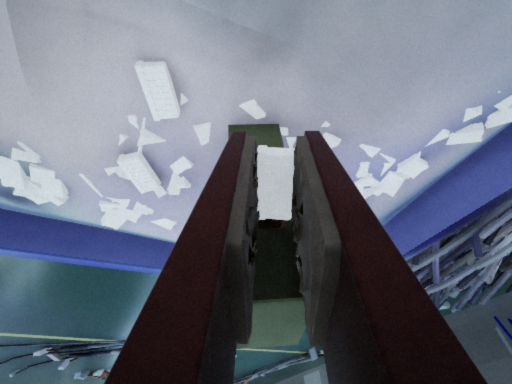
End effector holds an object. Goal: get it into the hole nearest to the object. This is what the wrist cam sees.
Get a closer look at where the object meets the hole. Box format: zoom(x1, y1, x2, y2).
zoom(210, 130, 320, 240)
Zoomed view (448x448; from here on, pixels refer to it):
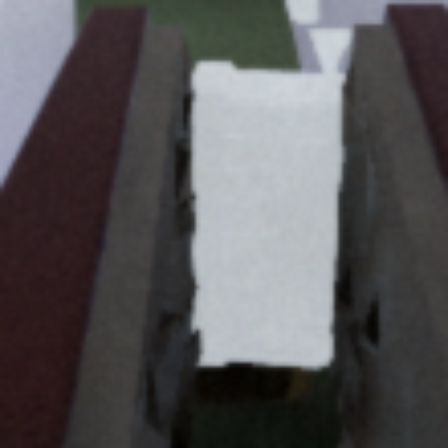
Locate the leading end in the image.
(264, 350)
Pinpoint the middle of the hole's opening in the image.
(229, 367)
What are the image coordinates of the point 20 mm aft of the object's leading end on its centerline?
(268, 84)
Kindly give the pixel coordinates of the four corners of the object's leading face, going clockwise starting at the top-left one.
(202, 324), (334, 335), (330, 378), (191, 366)
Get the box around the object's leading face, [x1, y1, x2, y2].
[191, 324, 334, 378]
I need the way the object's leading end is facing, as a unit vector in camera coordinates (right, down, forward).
[0.02, 0.85, 0.52]
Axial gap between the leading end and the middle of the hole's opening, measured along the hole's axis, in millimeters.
1.2 mm
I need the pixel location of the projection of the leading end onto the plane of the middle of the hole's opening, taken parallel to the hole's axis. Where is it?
(263, 361)
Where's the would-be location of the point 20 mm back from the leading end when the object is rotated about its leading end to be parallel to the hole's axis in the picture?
(288, 131)
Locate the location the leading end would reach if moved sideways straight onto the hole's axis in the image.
(230, 356)
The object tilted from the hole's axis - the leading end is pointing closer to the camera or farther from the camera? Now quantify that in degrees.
closer, 15°
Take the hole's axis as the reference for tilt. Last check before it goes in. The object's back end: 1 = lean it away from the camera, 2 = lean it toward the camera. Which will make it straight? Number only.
2
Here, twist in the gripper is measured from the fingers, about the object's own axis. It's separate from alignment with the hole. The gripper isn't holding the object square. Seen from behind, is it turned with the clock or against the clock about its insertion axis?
It's turned with the clock.
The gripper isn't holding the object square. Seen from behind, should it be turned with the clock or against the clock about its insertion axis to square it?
It should be turned against the clock.
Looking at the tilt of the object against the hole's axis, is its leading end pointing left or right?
right
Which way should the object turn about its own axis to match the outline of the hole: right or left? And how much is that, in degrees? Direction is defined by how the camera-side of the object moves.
right, 13°
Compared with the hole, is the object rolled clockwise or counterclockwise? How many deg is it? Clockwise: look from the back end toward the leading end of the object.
clockwise, 13°
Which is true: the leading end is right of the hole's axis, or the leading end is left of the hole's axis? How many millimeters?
right, 2.3 mm
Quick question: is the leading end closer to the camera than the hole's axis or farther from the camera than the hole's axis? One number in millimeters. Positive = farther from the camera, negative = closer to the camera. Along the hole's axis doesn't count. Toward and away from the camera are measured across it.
0.8
